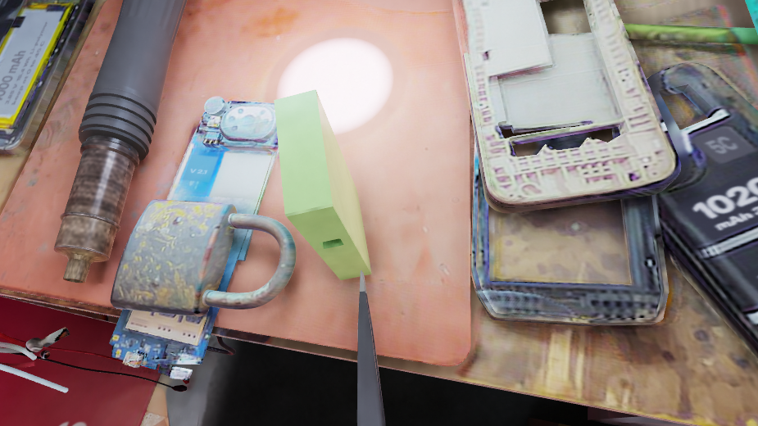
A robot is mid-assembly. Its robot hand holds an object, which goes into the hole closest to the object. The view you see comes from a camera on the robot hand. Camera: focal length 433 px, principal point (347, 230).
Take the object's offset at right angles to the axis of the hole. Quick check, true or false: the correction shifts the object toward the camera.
False

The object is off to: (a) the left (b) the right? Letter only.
b

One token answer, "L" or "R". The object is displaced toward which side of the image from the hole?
R

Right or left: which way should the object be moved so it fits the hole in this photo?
left

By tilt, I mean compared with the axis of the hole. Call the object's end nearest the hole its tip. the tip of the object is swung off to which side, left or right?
right
